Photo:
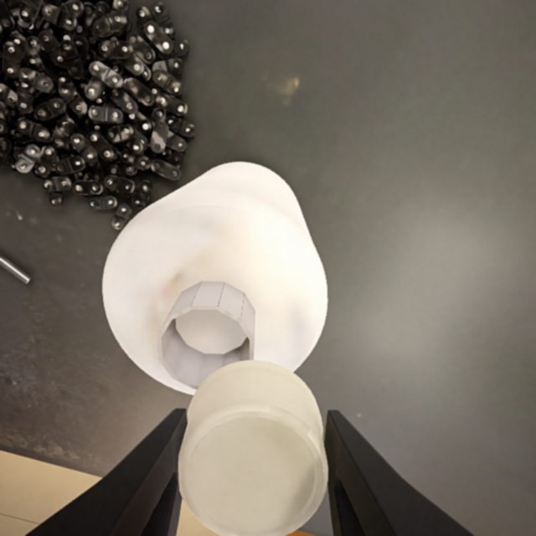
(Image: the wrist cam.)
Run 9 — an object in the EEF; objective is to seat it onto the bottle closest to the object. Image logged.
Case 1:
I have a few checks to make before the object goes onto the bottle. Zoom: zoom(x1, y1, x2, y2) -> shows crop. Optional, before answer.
zoom(90, 226, 400, 536)
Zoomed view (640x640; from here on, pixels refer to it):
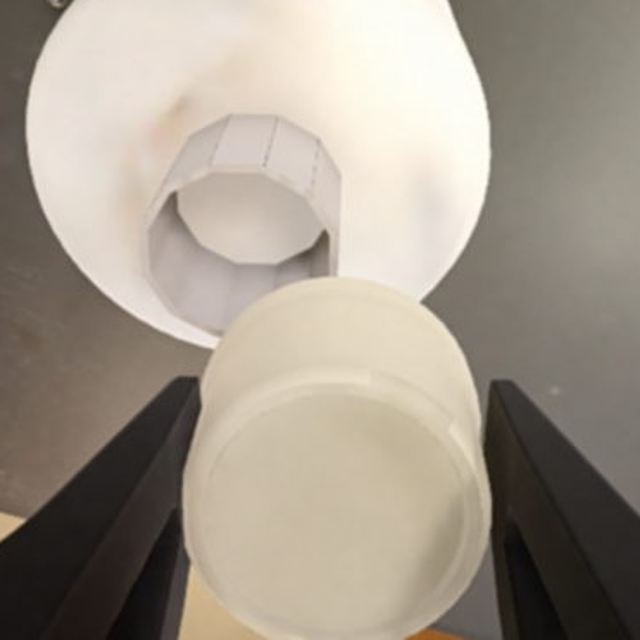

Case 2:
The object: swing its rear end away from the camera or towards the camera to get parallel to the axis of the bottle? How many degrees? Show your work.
Leading end at (339, 404)
20 mm back along its center line: (335, 491)
If it were straight, that would be at (335, 520)
The difference has a component of 25.9 px towards the camera
At about 6.32 px/mm, that's 25.9 / 6.32 = 4.1 mm
Its rear end leans asin(4.1 / 20) = 12° that way, so its leading end points away from the camera
Answer: Away, 12°

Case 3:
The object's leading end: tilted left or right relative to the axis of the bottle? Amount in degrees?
Right, 1°

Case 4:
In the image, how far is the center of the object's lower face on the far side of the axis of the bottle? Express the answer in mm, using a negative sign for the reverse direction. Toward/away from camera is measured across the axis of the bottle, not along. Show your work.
Leading end at (339, 404), bottle at (239, 254)
Gap along the axis ≈ 15.9 mm
Pushed straight on, it lands at (342, 336)
Its miss has a component of 69.2 px away from the camera
Scale that way ≈ 5.28 px/mm
Offset = 69.2 / 5.28 = 13.1 mm
Answer: 13.1
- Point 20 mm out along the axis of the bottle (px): (218, 332)
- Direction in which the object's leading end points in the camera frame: [-0.01, -0.13, 0.99]
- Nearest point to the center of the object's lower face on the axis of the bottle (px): (223, 314)
